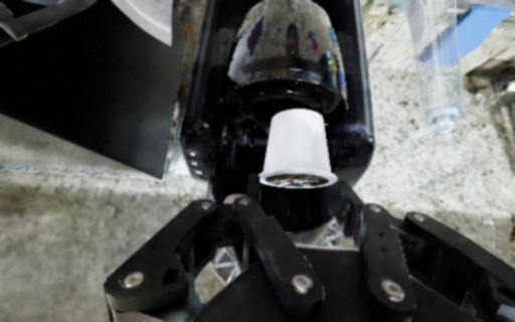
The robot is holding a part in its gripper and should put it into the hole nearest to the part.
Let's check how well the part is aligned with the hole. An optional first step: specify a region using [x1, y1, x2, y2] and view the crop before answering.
[200, 30, 400, 230]
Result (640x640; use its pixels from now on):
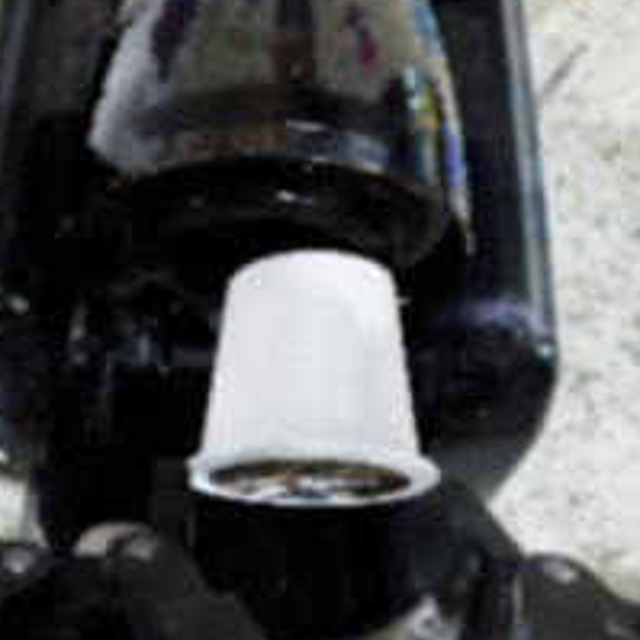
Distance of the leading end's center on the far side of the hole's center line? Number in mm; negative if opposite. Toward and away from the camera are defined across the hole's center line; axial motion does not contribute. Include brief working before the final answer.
Leading end at [309, 290], hole at [259, 266]
Gap along the axis ≈ 9.9 mm
Pushed straight in, it lands at [310, 249]
Its miss has a component of 17.8 px towards the camera
Scale that way ≈ 1.92 px/mm
Offset = 17.8 / 1.92 = 9.3 mm
Final answer: -9.3
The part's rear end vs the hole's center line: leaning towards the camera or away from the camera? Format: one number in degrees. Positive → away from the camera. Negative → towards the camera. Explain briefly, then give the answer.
If it were straight, the part would be seen about 67° from end-on
It's seen about 65° from end-on
Its rear end leans 67 - 65 = 2° towards the camera, so its leading end points away from the camera
Final answer: -2
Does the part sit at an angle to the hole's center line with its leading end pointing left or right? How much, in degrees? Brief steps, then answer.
Leading end at [309, 290]
30 mm back along its center line: [308, 421]
If it were straight, that would be at [305, 422]
The difference has a component of 2.5 px right
At about 4.79 px/mm, that's 2.5 / 4.79 = 0.5 mm
Its rear end leans asin(0.5 / 30) = 1° that way, so its leading end points left
Final answer: Left, 1 deg
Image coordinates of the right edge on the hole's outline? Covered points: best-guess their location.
[360, 267]
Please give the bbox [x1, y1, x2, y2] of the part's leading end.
[227, 251, 393, 322]
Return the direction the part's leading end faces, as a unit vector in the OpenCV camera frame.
[0.05, -0.96, 0.27]
